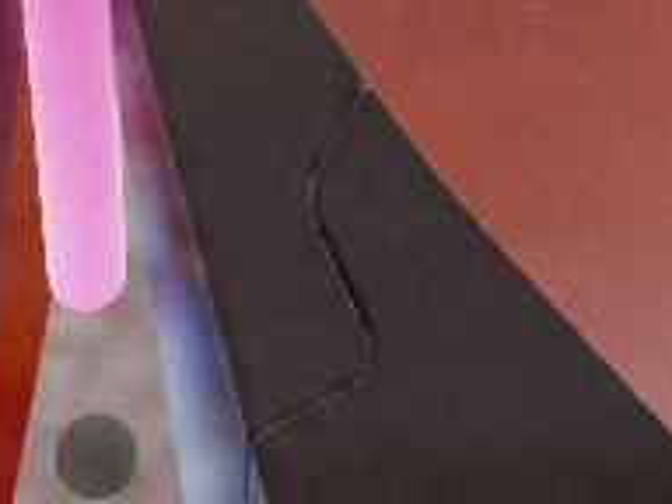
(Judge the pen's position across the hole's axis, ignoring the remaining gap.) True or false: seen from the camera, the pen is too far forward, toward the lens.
False
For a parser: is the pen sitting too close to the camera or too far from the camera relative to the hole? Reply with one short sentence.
It is too far from the camera.
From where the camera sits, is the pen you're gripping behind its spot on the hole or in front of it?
Behind
